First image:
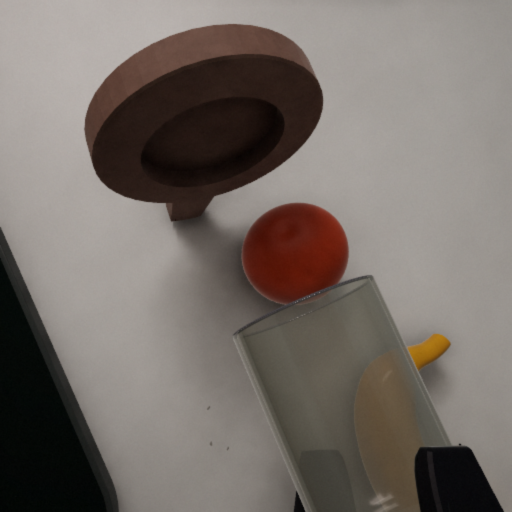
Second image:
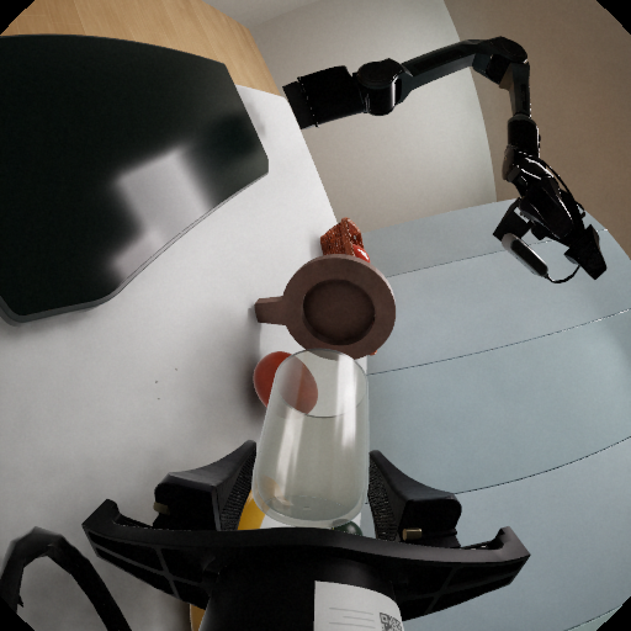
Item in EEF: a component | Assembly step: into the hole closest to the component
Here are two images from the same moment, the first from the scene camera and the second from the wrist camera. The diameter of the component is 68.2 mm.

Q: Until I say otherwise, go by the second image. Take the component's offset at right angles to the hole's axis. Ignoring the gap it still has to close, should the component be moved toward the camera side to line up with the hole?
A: Yes
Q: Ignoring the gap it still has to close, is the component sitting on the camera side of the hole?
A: No
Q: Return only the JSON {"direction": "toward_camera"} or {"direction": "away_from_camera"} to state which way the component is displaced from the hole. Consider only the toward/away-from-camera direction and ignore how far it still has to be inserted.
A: {"direction": "away_from_camera"}
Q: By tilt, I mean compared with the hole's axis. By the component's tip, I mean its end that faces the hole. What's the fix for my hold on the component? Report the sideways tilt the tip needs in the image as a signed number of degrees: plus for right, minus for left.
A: 6°
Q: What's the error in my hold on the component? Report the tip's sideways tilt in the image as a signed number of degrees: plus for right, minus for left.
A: -6°
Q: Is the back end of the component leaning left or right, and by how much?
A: Right, 6°
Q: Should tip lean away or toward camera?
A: toward
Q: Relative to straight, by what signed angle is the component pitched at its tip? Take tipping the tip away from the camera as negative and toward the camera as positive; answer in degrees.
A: -2°
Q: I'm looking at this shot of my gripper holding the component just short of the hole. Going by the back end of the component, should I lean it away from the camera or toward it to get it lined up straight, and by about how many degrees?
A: Away from the camera, 2°
